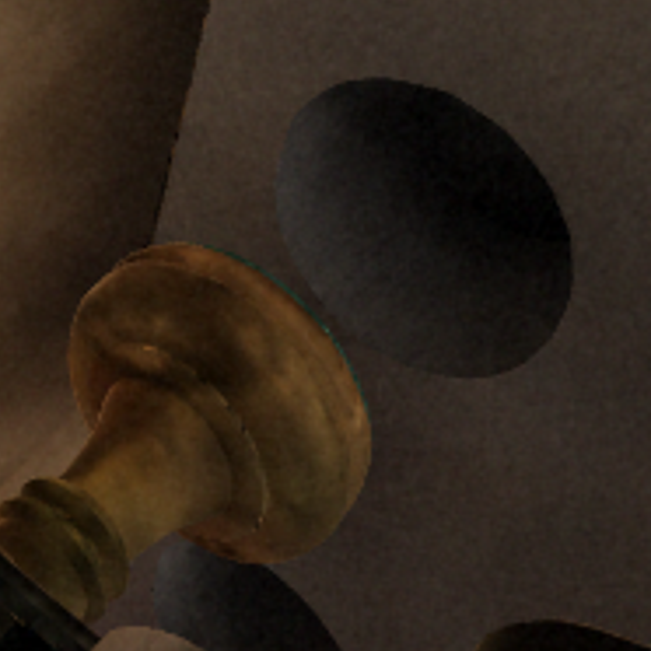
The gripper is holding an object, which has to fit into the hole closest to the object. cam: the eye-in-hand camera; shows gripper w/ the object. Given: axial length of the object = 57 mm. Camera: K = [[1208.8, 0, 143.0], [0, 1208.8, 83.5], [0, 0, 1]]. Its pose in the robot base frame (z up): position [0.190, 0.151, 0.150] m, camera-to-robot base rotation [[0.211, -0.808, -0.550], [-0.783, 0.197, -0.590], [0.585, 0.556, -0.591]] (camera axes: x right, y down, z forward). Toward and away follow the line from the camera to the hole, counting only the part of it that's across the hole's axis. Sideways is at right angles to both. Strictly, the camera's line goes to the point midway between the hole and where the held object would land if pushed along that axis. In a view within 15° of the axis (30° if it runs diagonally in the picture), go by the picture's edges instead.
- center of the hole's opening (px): (410, 231)
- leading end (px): (239, 375)
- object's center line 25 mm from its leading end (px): (75, 532)
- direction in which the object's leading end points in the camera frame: [0.62, -0.38, 0.69]
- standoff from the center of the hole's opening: 20.5 mm
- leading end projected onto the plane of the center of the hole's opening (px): (341, 285)
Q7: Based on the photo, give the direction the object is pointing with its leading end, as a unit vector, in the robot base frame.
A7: [0.06, -0.97, -0.25]
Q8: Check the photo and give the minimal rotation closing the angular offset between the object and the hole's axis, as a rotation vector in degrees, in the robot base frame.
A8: [-1, 1, -3]
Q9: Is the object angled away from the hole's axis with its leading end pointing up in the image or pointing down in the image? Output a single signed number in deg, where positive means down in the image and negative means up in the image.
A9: -2
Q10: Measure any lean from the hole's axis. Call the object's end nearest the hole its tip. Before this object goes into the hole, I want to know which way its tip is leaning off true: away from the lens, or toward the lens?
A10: Toward the lens
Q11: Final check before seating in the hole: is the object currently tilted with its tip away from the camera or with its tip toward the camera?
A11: It is tilted with its tip 3° toward the camera.
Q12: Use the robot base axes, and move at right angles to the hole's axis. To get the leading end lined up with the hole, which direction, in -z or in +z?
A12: +z
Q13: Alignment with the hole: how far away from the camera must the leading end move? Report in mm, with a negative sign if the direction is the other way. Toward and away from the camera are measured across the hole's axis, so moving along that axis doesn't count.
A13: -12.4
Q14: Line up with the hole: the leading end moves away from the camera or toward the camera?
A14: toward
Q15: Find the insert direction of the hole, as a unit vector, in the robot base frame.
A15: [0.00, -0.97, -0.24]
